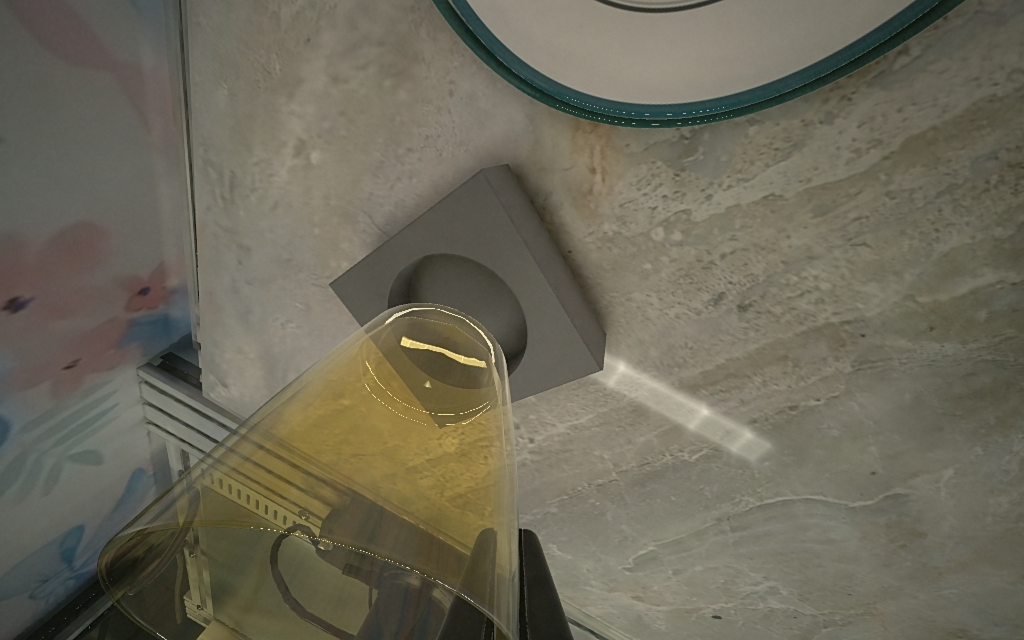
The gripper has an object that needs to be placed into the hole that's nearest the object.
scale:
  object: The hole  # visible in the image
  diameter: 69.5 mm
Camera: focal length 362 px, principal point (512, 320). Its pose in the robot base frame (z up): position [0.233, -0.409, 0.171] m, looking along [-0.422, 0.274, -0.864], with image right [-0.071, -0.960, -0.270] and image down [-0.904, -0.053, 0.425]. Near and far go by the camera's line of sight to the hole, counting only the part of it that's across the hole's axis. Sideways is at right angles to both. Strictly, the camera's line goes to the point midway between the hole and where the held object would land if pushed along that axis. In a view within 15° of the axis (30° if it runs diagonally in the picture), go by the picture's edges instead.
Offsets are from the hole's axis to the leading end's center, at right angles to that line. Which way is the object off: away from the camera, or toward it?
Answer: away

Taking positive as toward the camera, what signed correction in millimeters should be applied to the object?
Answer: +5.8 mm

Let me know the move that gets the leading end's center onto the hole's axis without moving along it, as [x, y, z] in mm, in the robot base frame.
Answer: [7.4, -0.6, 0.0]

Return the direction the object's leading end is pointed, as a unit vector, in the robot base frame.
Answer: [0.09, 0.18, -0.98]

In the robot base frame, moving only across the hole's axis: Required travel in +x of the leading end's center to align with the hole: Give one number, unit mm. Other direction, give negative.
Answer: 7.4

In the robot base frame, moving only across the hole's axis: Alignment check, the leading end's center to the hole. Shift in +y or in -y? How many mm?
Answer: -y, 0.6 mm

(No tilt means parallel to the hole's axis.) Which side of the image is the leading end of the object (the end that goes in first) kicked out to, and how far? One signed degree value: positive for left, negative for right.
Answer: 11°

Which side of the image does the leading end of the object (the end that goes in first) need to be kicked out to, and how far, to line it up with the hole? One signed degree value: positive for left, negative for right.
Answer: -11°

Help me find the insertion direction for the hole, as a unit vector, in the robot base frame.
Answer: [0.00, 0.00, -1.00]
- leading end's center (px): (434, 365)
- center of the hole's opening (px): (454, 326)
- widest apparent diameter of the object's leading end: 148 px
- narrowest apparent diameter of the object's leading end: 112 px
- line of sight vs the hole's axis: 37 degrees
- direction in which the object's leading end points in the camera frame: [0.08, -0.51, 0.86]
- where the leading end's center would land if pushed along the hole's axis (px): (455, 340)
